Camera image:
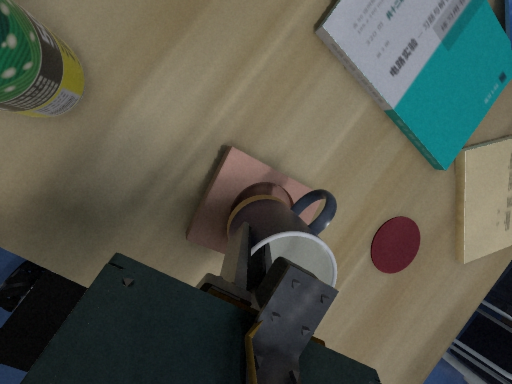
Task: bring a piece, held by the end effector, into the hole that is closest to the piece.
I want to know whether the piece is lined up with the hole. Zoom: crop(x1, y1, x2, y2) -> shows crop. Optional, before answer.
crop(160, 150, 310, 300)
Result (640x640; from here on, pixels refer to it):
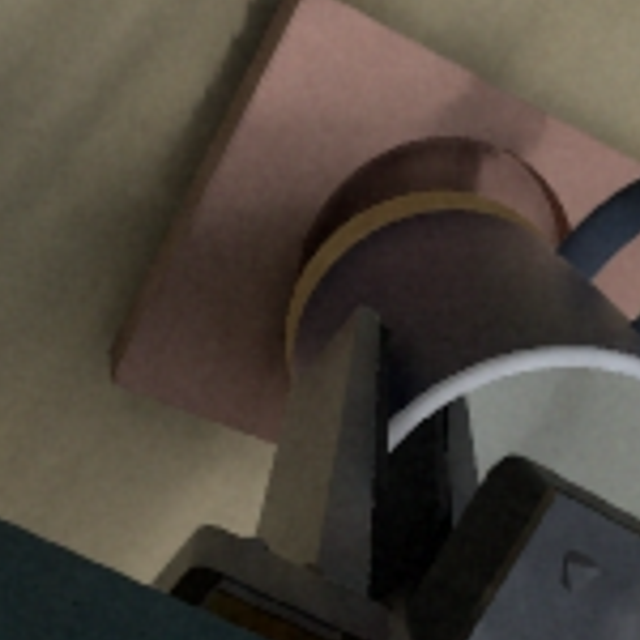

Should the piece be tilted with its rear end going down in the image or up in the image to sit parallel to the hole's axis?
up

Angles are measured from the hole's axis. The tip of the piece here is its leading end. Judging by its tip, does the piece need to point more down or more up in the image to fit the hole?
down

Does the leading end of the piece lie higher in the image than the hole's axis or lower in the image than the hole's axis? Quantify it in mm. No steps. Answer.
lower, 11.5 mm

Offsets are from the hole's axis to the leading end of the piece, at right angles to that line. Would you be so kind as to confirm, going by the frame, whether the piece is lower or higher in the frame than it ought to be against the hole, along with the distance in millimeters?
Lower, 11.5 mm

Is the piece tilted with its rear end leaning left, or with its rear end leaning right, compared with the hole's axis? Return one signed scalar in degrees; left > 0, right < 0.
6

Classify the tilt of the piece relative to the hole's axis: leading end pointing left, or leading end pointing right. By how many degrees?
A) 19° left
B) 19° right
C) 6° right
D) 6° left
C
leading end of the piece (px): [433, 332]
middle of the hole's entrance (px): [441, 281]
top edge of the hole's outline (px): [442, 136]
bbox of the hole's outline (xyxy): [297, 137, 575, 420]
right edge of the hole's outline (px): [576, 270]
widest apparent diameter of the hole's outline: 294 px
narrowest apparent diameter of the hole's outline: 267 px
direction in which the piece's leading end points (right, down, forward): [-0.17, -0.25, 0.95]
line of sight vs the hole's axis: 24°

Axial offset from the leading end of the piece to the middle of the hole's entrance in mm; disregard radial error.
Unclear at this size: probably 0 to 25 mm. A closer look would settle it.
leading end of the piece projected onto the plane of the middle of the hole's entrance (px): [425, 324]
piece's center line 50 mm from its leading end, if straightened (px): [501, 404]
